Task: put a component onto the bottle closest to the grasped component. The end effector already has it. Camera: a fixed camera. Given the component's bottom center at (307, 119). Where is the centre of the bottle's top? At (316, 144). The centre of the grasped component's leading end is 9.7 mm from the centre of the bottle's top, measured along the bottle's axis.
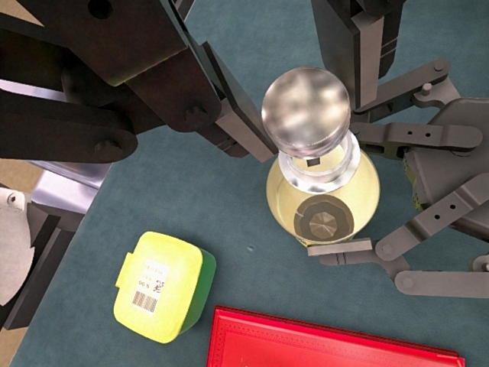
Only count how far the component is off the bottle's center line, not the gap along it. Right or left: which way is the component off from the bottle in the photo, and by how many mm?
Left, 2 mm

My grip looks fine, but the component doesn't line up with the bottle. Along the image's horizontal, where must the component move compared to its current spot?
To the right of it.

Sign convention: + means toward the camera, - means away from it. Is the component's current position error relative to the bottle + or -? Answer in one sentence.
The error is -.

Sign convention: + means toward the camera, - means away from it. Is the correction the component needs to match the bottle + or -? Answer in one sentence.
The correction is +.

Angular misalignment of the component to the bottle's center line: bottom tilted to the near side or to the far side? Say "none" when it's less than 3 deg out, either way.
Far side

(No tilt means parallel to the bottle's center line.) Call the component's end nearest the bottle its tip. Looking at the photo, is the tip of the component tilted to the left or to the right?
To the right.

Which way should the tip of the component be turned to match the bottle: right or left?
Left

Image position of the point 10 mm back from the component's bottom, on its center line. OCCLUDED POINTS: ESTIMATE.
(303, 109)

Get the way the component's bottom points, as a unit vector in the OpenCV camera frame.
[0.31, 0.11, 0.95]

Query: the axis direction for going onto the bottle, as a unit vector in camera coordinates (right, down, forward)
[0.27, 0.27, 0.92]

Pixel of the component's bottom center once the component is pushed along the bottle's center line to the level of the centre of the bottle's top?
(309, 132)

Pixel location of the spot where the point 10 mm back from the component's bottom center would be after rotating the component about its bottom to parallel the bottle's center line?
(304, 104)
